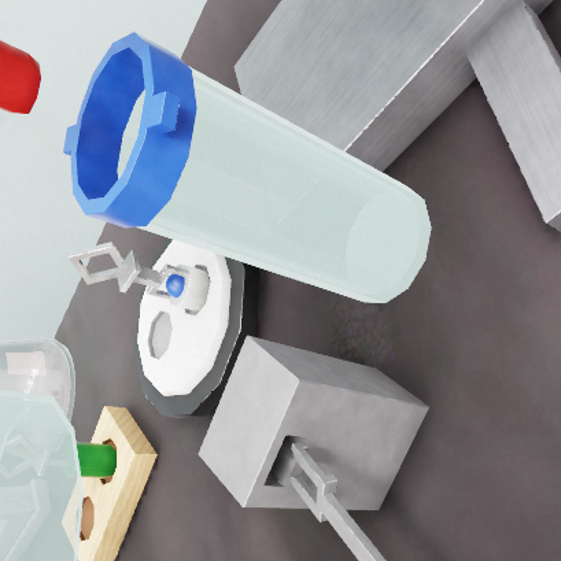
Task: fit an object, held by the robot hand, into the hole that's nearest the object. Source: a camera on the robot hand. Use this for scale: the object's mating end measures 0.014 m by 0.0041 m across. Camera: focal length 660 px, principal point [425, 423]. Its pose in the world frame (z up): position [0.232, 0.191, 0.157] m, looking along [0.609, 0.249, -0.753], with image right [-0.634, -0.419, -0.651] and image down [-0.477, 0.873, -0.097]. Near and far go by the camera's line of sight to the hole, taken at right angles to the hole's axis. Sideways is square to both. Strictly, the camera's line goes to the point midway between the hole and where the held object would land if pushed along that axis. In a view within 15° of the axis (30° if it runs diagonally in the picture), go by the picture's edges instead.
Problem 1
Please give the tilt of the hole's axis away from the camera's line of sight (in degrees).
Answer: 46
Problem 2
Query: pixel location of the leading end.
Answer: [296, 461]
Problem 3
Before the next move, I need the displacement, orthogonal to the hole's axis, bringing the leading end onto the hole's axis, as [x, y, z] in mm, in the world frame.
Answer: [0.0, 2.0, 1.3]
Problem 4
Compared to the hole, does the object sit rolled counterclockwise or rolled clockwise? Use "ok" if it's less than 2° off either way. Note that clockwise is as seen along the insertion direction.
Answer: counterclockwise
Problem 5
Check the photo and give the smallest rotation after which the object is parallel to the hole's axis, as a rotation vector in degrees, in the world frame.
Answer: [0, -6, 1]
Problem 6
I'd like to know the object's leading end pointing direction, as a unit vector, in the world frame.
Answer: [0.99, -0.02, -0.11]
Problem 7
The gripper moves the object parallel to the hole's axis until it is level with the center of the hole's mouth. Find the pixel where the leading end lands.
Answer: [291, 456]
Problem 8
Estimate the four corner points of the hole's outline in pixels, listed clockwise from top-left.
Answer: [285, 434], [307, 437], [284, 486], [263, 485]
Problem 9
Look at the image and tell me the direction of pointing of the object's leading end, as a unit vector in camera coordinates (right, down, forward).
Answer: [-0.55, -0.48, 0.68]
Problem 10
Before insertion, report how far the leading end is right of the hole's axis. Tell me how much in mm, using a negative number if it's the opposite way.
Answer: 2.4
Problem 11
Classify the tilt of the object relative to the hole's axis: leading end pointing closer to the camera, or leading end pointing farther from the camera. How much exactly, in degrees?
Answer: 5° farther
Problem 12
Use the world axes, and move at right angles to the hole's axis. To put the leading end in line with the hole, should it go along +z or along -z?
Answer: +z
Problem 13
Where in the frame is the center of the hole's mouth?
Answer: [285, 461]
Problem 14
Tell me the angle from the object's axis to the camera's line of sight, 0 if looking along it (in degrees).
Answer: 42
